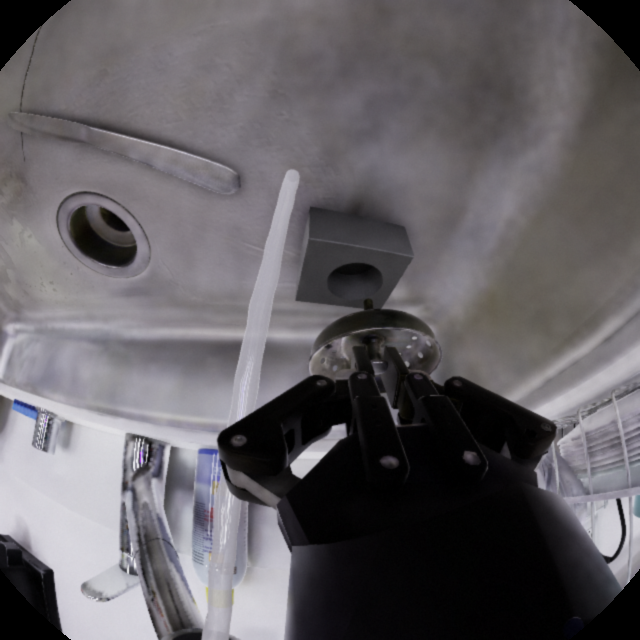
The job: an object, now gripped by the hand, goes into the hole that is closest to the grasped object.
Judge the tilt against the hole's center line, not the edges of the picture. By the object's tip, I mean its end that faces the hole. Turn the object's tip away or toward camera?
toward
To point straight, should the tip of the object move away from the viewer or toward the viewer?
toward
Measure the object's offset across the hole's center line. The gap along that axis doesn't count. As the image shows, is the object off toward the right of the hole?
Yes
